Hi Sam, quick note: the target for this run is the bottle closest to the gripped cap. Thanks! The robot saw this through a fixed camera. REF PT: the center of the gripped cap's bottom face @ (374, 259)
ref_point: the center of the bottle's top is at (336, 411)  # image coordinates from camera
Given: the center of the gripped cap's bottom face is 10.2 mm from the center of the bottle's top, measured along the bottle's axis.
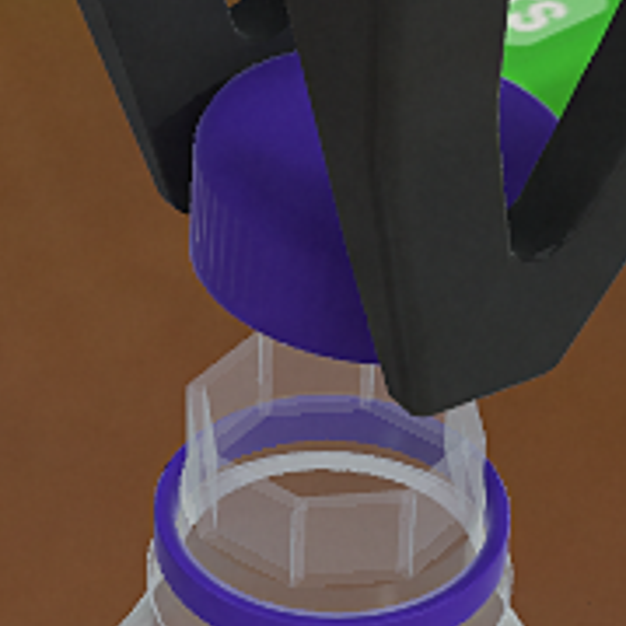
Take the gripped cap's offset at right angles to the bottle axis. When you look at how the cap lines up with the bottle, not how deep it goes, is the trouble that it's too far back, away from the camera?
Yes

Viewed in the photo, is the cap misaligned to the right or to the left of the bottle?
Right

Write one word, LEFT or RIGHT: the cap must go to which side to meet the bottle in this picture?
LEFT

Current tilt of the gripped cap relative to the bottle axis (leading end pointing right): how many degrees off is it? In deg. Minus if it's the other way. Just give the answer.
-4

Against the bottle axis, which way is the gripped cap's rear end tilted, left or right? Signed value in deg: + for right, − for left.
4

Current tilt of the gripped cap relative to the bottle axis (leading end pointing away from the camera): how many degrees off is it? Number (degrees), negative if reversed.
-3

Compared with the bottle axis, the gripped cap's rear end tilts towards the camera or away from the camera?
Away
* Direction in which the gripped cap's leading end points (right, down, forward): [-0.08, 0.76, 0.65]
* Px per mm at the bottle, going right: 12.5
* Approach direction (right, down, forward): [-0.01, 0.73, 0.69]
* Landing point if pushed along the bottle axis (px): (368, 361)
